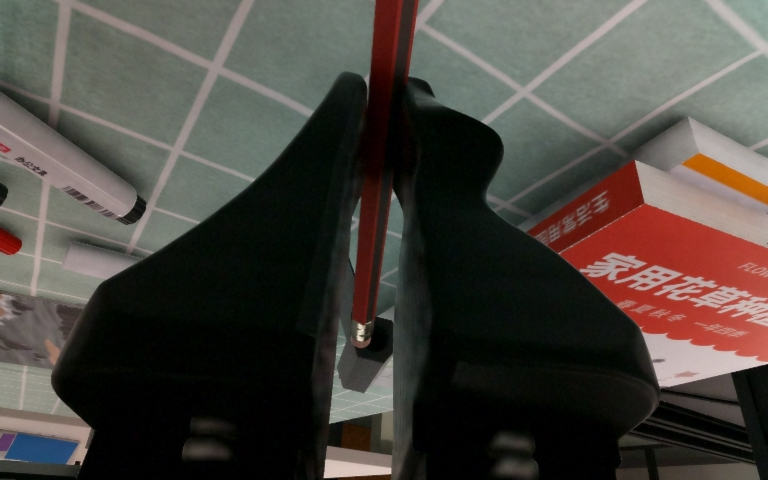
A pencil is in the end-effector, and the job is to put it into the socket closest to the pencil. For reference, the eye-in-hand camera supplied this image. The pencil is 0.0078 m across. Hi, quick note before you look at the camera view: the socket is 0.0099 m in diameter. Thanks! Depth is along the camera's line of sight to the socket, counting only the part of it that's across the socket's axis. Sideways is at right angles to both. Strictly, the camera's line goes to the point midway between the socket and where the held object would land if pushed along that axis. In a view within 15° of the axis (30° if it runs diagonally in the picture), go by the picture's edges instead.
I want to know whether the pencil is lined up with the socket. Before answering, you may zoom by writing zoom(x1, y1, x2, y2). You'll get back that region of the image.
zoom(300, 260, 420, 380)
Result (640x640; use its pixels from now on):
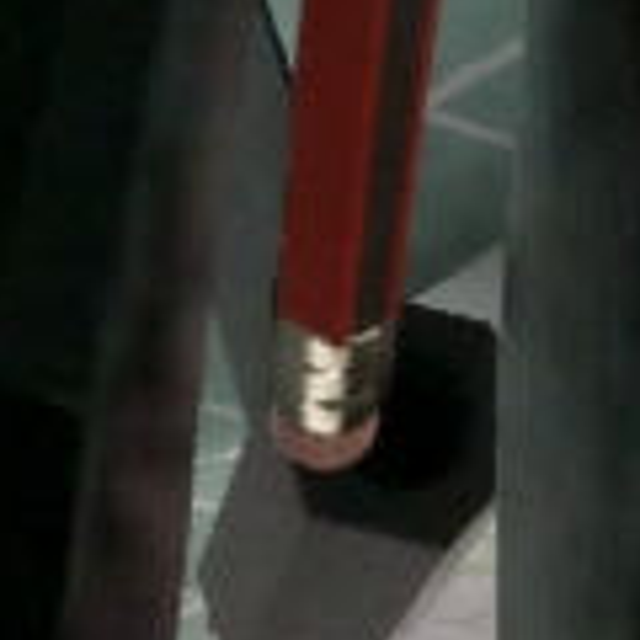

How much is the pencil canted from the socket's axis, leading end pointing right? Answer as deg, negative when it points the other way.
9

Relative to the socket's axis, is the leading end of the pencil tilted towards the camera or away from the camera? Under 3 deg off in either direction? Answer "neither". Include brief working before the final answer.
Leading end at (322, 427)
30 mm back along its center line: (349, 173)
If it were straight, that would be at (396, 263)
The difference has a component of 63.7 px away from the camera
At about 16.64 px/mm, that's 63.7 / 16.64 = 3.8 mm
Its tail end leans asin(3.8 / 30) = 7° that way, so its leading end points towards the camera
Final answer: towards

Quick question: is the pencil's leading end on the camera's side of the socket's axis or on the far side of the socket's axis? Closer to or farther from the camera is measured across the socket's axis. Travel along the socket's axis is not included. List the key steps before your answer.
Leading end at (322, 427), socket at (402, 416)
Gap along the axis ≈ 5.7 mm
Pushed straight in, it lands at (311, 453)
Its miss has a component of 74.2 px towards the camera
Scale that way ≈ 14.4 px/mm
Offset = 74.2 / 14.4 = 5.2 mm
Final answer: camera's side

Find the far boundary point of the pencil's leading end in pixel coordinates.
(344, 385)

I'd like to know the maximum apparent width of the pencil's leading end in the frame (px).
105

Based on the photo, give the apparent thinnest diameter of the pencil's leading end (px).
94

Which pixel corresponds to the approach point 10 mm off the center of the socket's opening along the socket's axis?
(427, 368)

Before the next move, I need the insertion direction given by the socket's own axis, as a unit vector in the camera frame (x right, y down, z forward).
[-0.17, 0.47, 0.86]

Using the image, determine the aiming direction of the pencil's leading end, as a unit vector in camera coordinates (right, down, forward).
[-0.09, 0.63, 0.77]
